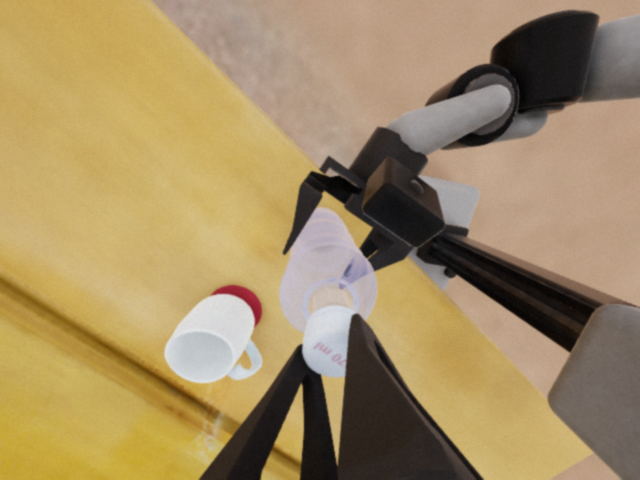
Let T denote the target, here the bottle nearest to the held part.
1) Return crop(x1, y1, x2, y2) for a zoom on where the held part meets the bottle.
crop(280, 260, 390, 370)
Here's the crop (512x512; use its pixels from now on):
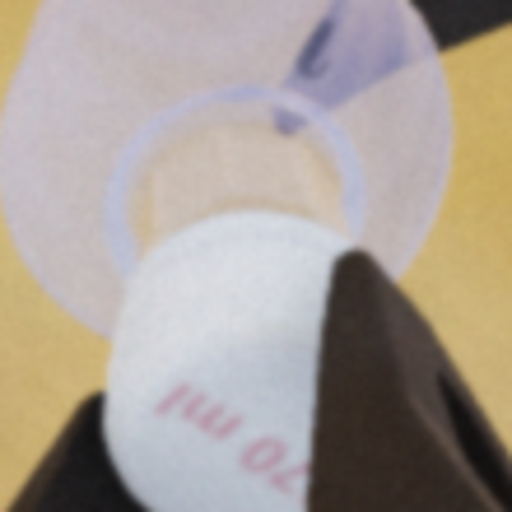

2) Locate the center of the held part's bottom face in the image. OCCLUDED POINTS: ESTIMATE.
(254, 317)

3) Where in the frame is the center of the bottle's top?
(247, 282)

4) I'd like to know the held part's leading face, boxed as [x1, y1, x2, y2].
[121, 208, 388, 416]

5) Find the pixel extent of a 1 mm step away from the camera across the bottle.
7.1

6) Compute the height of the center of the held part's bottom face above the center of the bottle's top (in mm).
3.6 mm

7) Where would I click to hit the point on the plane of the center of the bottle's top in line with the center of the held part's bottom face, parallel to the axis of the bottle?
(251, 298)

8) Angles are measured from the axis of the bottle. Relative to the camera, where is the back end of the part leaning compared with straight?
Away from the camera

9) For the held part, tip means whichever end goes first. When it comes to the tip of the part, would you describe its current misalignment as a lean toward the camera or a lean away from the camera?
Toward

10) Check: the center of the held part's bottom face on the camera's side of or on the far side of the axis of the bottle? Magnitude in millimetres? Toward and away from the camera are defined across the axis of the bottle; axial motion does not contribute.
far side, 2.4 mm

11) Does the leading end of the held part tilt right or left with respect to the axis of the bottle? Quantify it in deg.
right, 4 degrees

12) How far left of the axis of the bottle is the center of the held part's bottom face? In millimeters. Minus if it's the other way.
-0.2
